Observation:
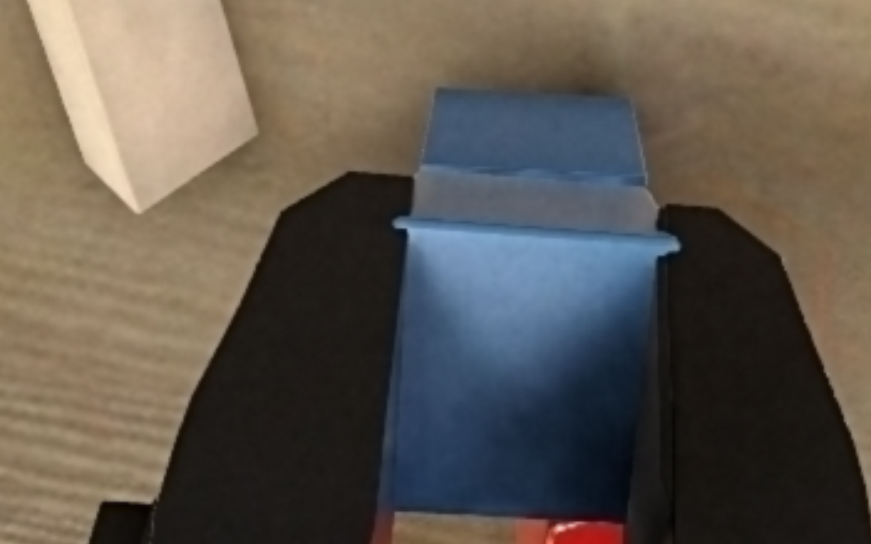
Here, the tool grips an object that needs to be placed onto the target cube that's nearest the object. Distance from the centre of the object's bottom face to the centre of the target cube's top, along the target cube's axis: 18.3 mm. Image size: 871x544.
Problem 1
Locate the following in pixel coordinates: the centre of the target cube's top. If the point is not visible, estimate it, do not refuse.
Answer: (528, 274)
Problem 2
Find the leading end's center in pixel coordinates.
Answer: (523, 297)
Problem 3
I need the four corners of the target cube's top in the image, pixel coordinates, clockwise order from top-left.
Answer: (418, 163), (648, 175), (628, 375), (413, 367)
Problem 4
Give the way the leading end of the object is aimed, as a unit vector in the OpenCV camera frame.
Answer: [-0.07, -0.15, 0.99]
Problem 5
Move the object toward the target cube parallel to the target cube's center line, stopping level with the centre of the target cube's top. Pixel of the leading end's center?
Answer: (524, 227)
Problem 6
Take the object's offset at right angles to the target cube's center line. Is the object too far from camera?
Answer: No
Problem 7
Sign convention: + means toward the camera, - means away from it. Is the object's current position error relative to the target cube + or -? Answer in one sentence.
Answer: The error is +.
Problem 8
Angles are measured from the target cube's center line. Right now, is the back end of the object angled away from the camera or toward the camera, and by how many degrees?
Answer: Toward the camera, 15 degrees
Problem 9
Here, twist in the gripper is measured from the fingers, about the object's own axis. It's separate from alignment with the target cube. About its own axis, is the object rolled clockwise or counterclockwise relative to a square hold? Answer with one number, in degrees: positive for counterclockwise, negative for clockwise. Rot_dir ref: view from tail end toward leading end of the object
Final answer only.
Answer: 0
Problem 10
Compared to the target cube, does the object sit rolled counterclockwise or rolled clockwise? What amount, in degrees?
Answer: 2 degrees clockwise
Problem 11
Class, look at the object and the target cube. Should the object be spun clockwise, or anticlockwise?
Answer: anticlockwise
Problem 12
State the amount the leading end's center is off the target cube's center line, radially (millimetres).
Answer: 6.8
